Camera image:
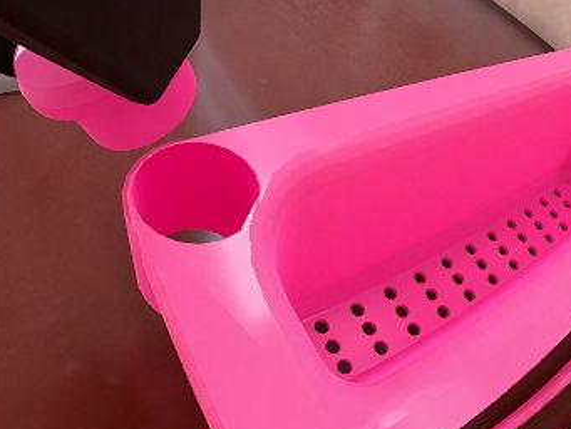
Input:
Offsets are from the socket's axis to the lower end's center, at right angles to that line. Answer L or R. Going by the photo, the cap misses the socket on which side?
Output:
L
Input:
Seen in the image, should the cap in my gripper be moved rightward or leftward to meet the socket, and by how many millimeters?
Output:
Rightward, 10 mm
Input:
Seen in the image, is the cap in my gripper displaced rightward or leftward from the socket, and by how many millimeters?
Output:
Leftward, 10 mm
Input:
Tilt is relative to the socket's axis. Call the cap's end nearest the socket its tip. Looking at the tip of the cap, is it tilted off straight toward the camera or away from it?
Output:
Away
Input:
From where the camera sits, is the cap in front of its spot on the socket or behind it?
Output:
behind
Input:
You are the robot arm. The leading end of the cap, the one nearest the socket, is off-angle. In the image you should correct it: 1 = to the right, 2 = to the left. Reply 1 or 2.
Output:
2
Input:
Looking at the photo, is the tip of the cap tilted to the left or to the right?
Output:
To the right.
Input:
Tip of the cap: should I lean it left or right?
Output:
Left.
